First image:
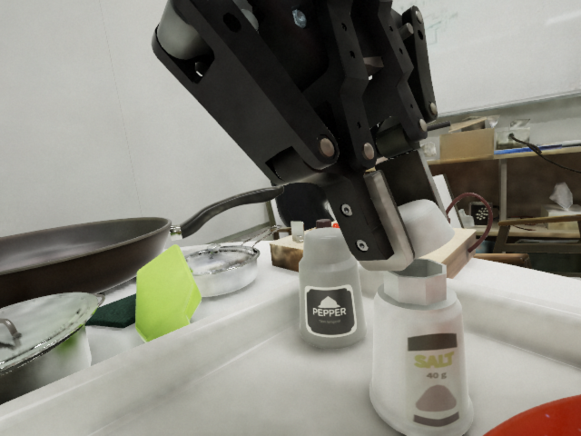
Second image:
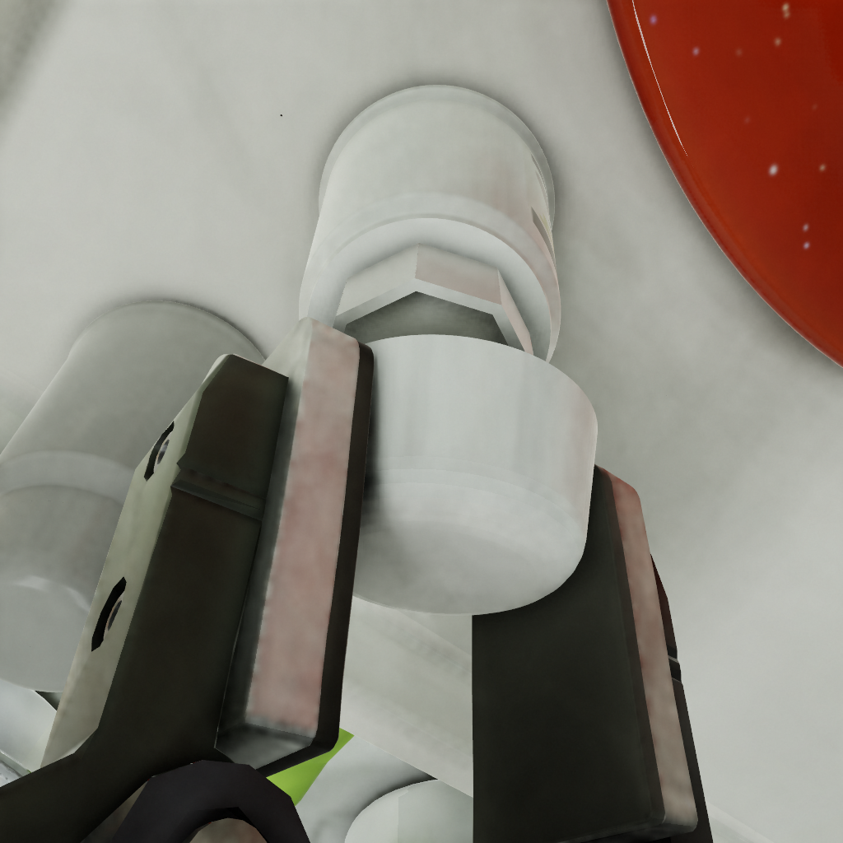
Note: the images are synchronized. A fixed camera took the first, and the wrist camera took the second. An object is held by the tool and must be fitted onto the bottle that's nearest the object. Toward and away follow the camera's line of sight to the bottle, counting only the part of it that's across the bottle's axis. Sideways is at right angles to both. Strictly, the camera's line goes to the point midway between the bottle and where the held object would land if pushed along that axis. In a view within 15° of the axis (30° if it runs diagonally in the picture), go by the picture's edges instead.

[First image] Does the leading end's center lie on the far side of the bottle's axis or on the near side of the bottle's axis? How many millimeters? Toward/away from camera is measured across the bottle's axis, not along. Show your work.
The first image: leading end at (414, 245), bottle at (414, 267)
The second image: leading end at (444, 433), bottle at (425, 382)
Let g be the gap along the axis, d the offset away from the first image's camera, and s the offset to the right in the first image
s ≈ 0.3 mm
In the first image it looks 9.0 mm out along the axis: 0.94 g + 0.35 d = 9.0
In the second image it looks 2.4 mm across the axis (right is positive): -0.99 d + 0.15 s = 2.4
Solving: g = 10.5 mm, d = -2.4 mm
Answer: Near side, 2.4 mm
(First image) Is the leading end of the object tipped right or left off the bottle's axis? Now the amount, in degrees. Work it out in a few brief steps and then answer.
Leading end at (414, 245)
10 mm back along its center line: (404, 224)
If it were straight, that would be at (413, 222)
The difference has a component of 9.9 px left
At about 2.57 px/mm, that's 9.9 / 2.57 = 3.9 mm
Its back end leans asin(3.9 / 10) = 23° that way, so its leading end points right
Answer: Right, 23 degrees
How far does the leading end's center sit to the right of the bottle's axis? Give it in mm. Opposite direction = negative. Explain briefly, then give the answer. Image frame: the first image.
Leading end at (414, 245), bottle at (414, 267)
Gap along the axis ≈ 10.5 mm
Pushed straight on, it lands at (415, 269)
Its miss has a component of 0.8 px right
Scale that way ≈ 2.51 px/mm
Offset = 0.8 / 2.51 = 0.3 mm
Answer: 0.3
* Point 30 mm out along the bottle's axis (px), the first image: (412, 199)
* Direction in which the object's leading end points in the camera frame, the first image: [0.46, 0.89, 0.03]
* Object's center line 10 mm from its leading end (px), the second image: (437, 516)
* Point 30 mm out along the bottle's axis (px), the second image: (413, 557)
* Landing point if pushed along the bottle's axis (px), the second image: (445, 384)
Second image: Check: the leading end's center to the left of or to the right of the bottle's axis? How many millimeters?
Right, 2.4 mm
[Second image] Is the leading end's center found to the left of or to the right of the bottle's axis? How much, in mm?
Right, 2.4 mm
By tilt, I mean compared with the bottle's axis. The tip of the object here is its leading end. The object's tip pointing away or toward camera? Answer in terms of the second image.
toward
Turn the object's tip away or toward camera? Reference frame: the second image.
away
